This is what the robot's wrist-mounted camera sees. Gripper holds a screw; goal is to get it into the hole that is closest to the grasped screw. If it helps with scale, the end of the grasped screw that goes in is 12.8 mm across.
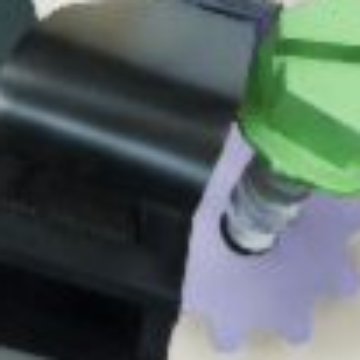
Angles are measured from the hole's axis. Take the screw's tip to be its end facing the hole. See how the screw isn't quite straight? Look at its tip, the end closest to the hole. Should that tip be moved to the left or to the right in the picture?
Right
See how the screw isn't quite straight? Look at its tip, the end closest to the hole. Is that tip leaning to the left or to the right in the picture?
Left
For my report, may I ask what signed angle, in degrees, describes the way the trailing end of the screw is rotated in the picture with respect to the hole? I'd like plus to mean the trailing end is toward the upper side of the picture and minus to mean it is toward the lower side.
+23°
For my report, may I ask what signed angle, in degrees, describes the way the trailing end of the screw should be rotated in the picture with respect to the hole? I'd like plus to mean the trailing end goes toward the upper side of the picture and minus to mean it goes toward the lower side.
-23°
